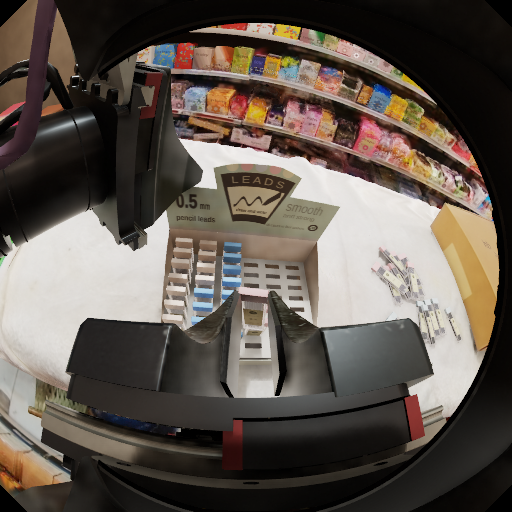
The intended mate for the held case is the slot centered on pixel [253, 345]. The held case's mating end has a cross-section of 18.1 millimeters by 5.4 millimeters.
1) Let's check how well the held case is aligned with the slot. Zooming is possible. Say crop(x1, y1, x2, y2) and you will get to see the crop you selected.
crop(210, 280, 310, 380)
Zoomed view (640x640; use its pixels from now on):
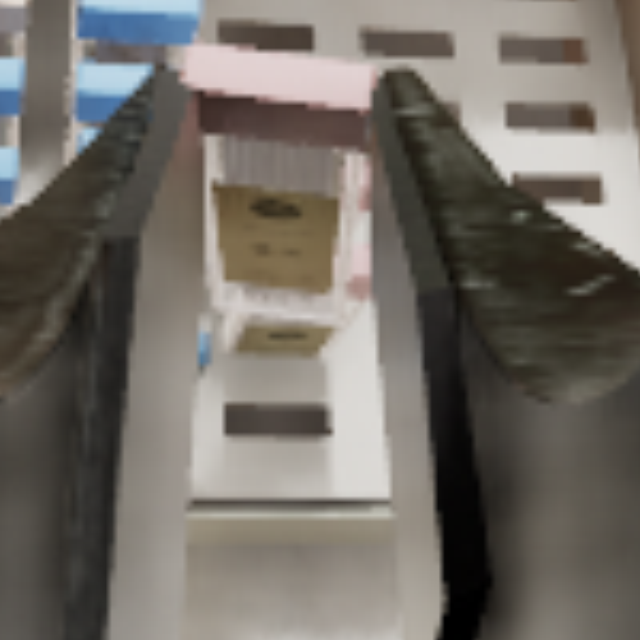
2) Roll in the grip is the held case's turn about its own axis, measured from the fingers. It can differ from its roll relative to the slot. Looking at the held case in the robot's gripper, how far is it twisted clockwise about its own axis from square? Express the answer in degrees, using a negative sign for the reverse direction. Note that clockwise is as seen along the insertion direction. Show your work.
Across its lower end, its midline runs from (215, 293) to (344, 309)
Square in the fingers, that would run from (214, 302) to (345, 300)
So it's rolled about 8° clockwise
So: 8
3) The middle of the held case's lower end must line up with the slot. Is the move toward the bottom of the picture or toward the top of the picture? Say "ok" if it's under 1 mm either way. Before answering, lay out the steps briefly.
Lower end at (279, 301), slot at (277, 421)
Gap along the axis ≈ 39.1 mm
Pushed straight in, it lands at (238, 371)
Its miss has a component of 47.5 px toward the top of the picture
Scale that way ≈ 5.91 px/mm
Offset = 47.5 / 5.91 = 8.0 mm
So: down
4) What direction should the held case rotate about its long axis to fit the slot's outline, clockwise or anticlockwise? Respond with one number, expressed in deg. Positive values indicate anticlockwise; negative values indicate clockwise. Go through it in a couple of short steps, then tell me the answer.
Across its lower end, its midline runs from (215, 293) to (344, 309)
Matched to the slot, that would run from (214, 303) to (345, 299)
So it's rolled about 9° clockwise
So: 9
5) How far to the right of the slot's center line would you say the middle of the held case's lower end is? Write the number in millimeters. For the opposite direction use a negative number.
-6.5
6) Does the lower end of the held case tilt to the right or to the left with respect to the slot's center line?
right
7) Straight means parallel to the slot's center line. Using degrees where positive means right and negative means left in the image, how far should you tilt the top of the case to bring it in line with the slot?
10°
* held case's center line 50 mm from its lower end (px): (278, 168)
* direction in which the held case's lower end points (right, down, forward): [-0.01, 0.56, 0.83]
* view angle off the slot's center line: 16°
